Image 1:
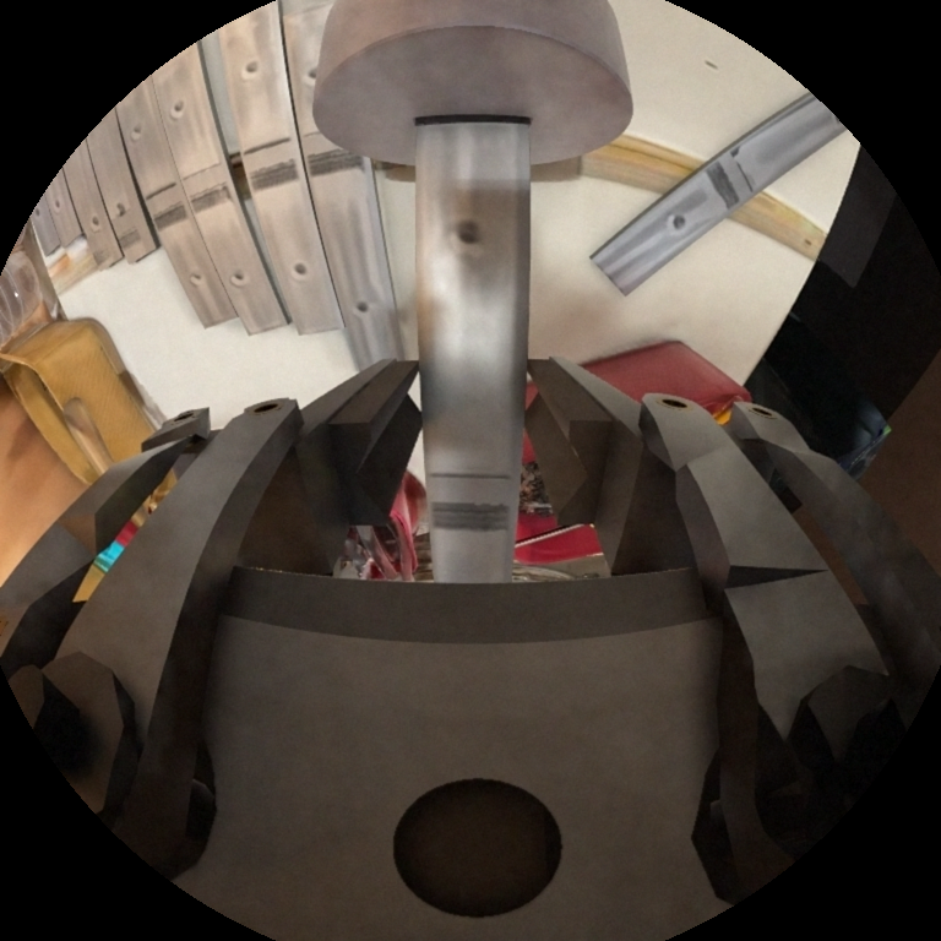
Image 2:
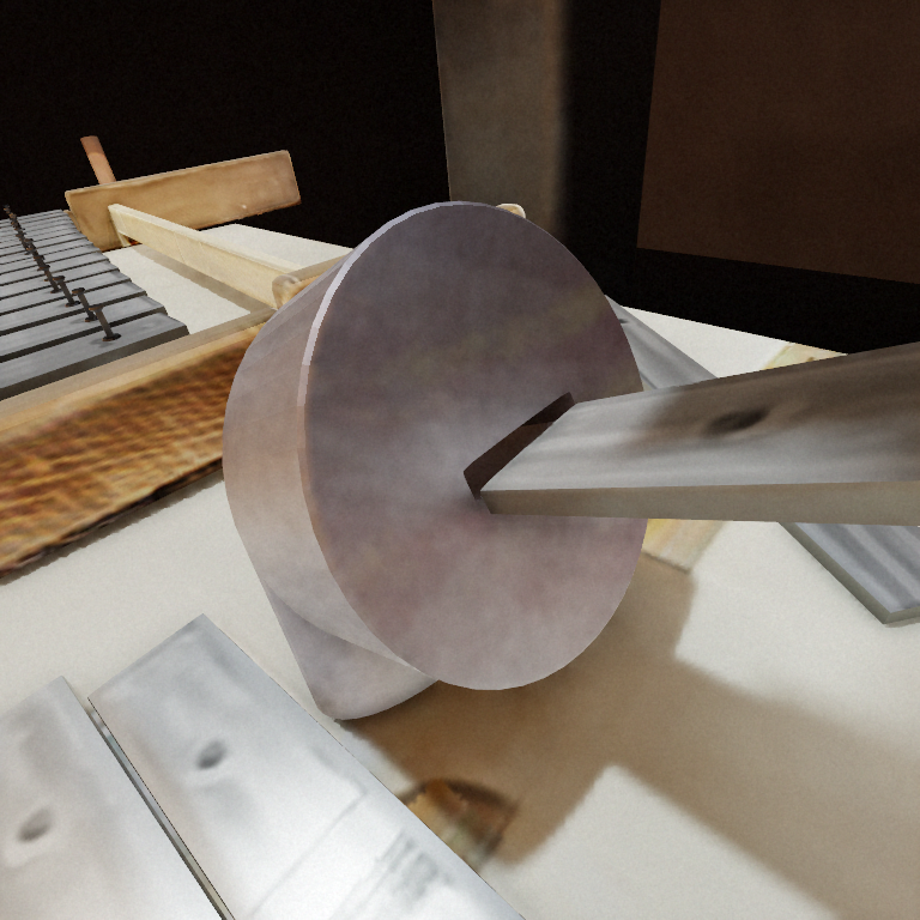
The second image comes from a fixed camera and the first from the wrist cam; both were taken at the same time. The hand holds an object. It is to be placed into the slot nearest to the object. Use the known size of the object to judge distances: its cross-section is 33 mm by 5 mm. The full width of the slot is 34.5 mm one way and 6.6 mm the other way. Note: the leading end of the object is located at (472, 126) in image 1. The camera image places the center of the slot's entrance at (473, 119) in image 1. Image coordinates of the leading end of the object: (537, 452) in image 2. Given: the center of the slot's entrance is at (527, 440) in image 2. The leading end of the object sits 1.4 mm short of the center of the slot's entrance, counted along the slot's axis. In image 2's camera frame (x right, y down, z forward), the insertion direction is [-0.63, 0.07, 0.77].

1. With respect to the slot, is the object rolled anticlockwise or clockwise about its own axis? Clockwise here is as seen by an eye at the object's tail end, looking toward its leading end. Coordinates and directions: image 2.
anticlockwise
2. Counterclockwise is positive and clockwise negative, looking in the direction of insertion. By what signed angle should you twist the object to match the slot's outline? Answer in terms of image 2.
-2.9°
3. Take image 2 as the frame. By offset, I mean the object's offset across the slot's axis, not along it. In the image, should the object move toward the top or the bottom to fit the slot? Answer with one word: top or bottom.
top
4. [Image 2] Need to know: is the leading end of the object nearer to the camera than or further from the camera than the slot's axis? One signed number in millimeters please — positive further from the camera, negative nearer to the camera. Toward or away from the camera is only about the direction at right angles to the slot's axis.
1
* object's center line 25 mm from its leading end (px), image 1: (473, 195)
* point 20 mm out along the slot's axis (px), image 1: (473, 173)
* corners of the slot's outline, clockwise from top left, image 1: (411, 117), (534, 116), (530, 126), (415, 126)
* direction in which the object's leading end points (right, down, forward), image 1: [0.00, -0.89, -0.46]
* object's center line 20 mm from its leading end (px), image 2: (629, 443)
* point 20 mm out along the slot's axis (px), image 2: (617, 428)
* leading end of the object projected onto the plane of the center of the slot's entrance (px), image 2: (532, 453)
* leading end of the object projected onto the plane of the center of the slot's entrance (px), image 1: (472, 122)
